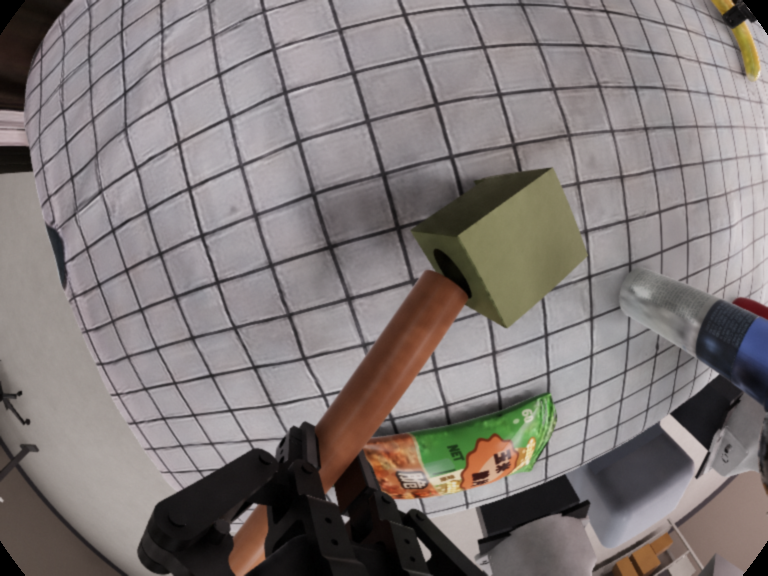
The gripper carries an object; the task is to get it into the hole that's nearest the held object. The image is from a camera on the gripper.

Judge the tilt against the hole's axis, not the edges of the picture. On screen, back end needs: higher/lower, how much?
Higher, 19.4°
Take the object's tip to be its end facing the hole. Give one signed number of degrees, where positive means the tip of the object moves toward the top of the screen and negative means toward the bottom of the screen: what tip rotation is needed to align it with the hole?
-19.4
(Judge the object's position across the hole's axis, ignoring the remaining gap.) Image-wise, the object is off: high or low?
Low
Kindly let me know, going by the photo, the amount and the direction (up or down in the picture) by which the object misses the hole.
Down, 2.3 mm
